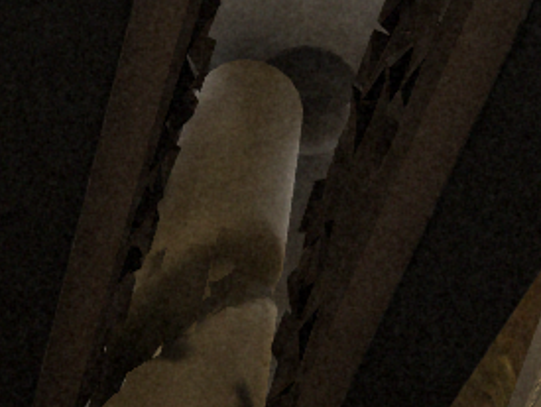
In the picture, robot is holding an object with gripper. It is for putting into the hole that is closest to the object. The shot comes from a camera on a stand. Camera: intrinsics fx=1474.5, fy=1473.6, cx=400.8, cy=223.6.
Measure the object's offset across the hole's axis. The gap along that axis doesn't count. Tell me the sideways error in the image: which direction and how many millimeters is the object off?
Left, 5 mm

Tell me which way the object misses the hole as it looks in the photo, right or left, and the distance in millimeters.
Left, 5 millimeters
